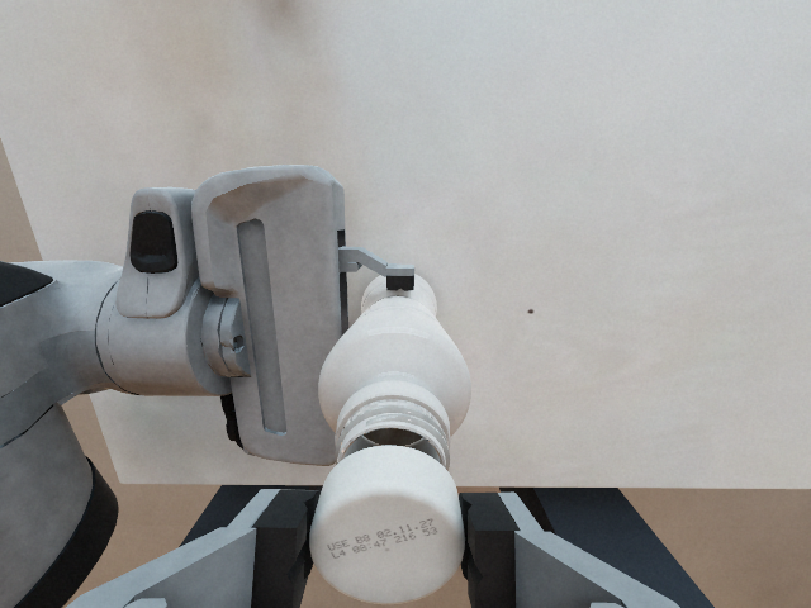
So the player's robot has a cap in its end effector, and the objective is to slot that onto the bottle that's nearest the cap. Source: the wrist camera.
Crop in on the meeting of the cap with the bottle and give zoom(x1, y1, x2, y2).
zoom(280, 380, 500, 600)
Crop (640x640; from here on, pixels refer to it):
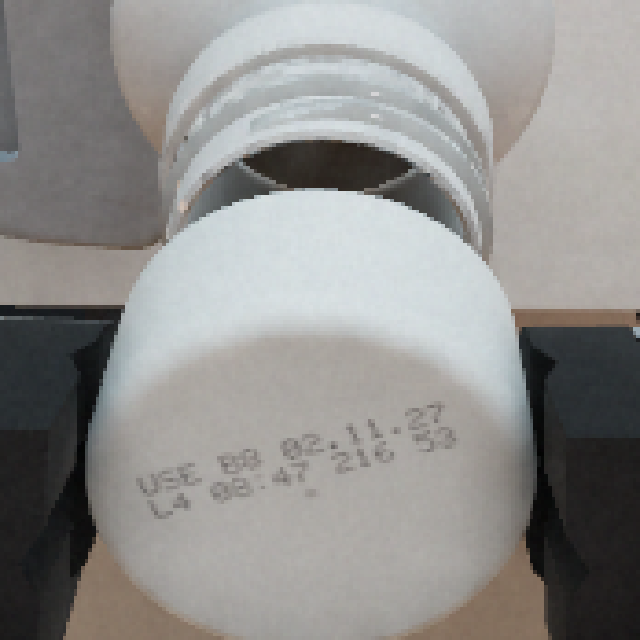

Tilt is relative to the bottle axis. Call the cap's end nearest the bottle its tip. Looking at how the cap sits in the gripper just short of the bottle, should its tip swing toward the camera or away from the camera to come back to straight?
Its tip should swing 2° toward the camera.

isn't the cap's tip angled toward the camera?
no

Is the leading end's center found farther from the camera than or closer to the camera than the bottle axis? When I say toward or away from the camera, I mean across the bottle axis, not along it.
Farther
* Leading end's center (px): (318, 353)
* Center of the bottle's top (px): (323, 263)
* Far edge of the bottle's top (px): (317, 384)
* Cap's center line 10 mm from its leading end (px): (312, 461)
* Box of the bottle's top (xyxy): [162, 128, 484, 384]
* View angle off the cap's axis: 49 degrees
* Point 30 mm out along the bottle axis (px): (306, 636)
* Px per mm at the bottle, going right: 9.6
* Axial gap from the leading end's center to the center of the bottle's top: 6.4 mm
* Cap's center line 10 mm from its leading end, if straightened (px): (313, 465)
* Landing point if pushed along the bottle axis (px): (321, 295)
